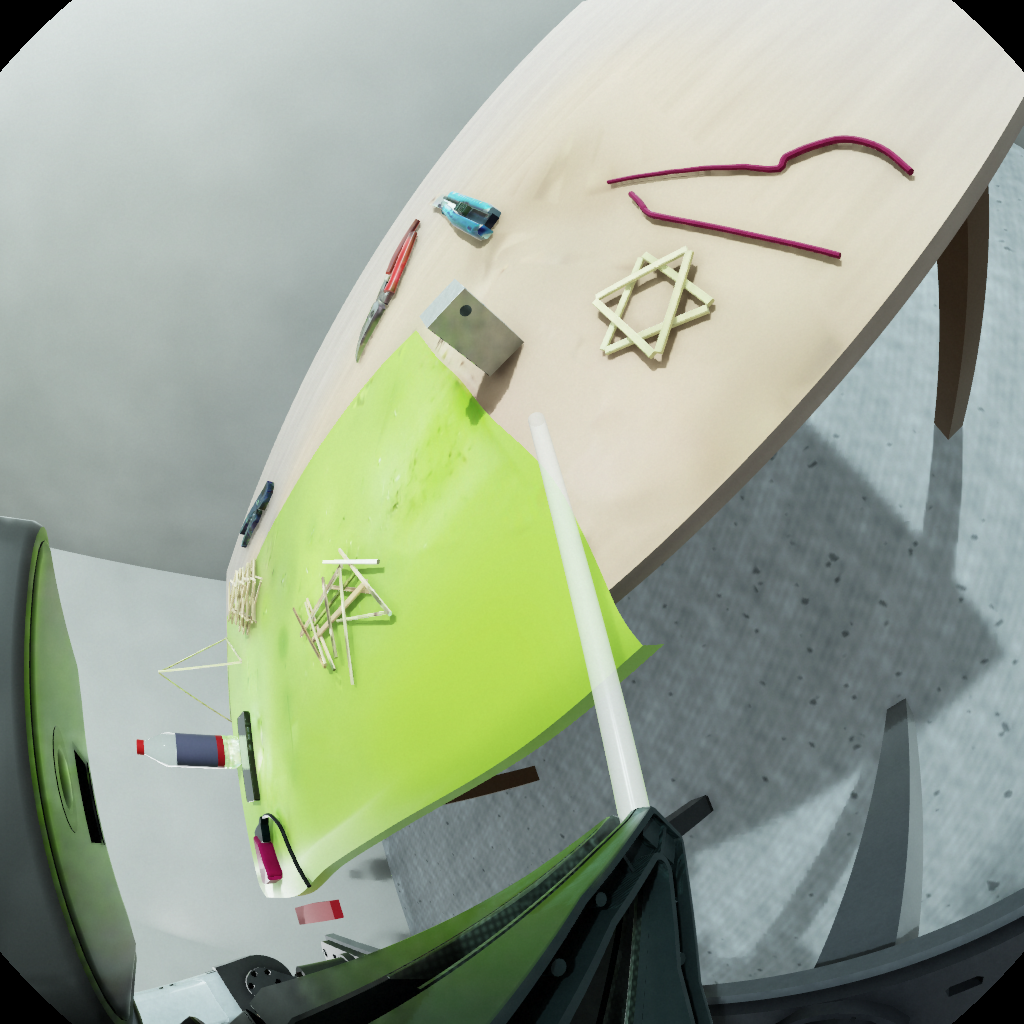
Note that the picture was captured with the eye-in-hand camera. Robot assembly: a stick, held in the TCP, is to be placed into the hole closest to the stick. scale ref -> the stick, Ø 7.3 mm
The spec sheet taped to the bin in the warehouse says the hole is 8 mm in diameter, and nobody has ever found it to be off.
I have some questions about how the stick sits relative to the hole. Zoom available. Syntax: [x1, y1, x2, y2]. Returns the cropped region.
[420, 280, 640, 500]
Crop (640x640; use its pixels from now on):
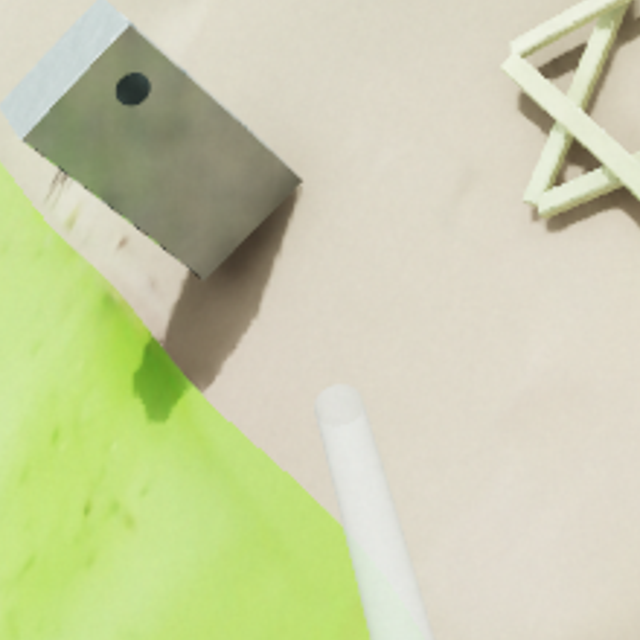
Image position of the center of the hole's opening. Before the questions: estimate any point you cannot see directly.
(132, 89)
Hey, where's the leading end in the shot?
(338, 405)
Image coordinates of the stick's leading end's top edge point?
(339, 384)
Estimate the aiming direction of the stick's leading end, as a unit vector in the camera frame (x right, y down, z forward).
[-0.11, -0.69, 0.71]
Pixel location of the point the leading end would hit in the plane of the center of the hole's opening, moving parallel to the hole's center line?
(93, 96)
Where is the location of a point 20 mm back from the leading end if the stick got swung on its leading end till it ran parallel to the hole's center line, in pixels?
(400, 486)
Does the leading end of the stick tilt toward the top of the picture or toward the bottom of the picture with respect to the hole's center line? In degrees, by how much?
4° down
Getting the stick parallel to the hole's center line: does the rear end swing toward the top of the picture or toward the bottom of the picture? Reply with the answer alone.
down
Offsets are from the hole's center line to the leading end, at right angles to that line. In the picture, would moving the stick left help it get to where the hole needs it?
No
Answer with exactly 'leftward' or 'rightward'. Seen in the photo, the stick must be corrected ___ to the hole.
rightward
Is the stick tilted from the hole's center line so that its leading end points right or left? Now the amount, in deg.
16° right
